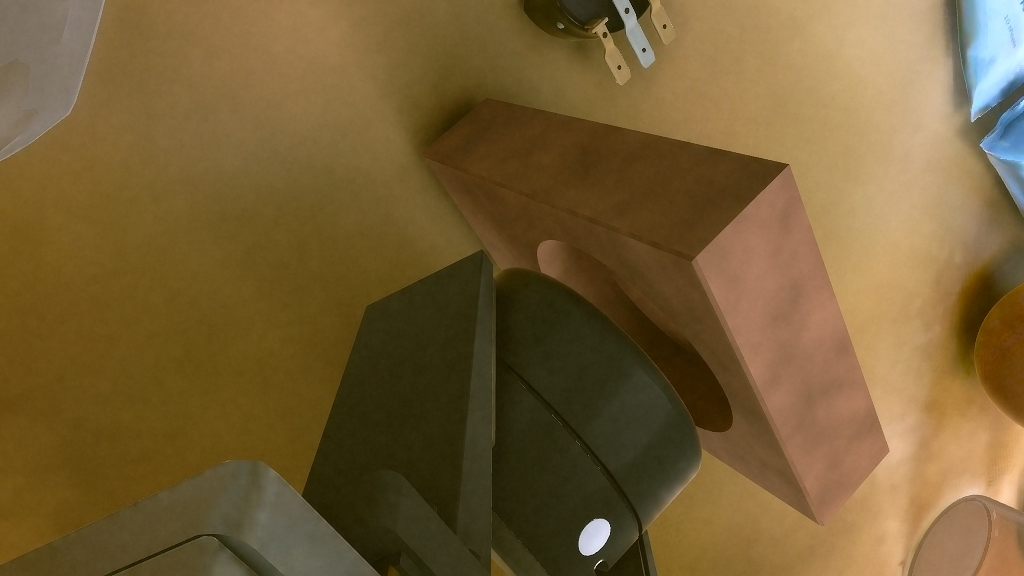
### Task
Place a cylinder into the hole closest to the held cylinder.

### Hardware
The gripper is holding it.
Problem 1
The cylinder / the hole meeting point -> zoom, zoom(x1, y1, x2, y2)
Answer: zoom(430, 100, 870, 540)
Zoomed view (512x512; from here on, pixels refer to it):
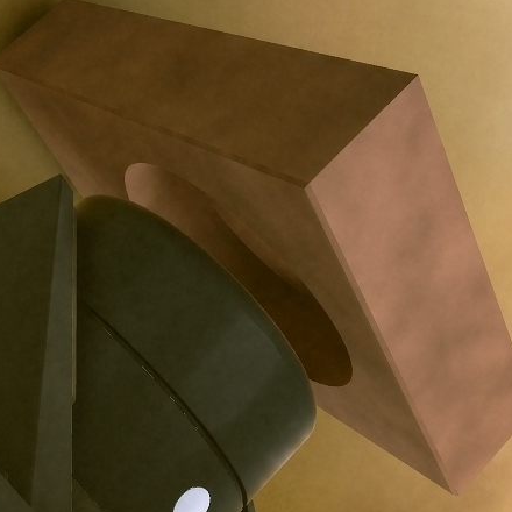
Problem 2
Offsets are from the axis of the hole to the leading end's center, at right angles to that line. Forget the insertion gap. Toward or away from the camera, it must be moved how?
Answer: Away from the camera
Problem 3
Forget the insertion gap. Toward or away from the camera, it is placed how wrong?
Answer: Too much toward the camera
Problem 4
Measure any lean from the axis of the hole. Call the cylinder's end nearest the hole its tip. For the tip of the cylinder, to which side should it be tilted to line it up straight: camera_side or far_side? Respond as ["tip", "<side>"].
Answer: ["tip", "camera_side"]
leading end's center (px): (199, 307)
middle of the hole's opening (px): (231, 276)
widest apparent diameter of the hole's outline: 306 px
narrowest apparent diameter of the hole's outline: 84 px
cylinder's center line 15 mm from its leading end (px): (138, 367)
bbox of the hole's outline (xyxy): [124, 163, 351, 386]
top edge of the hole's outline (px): (125, 172)
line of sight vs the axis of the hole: 74°
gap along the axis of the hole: 10.8 mm
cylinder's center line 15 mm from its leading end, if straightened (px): (138, 367)
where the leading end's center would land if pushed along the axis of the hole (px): (241, 265)
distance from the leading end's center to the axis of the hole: 10.2 mm
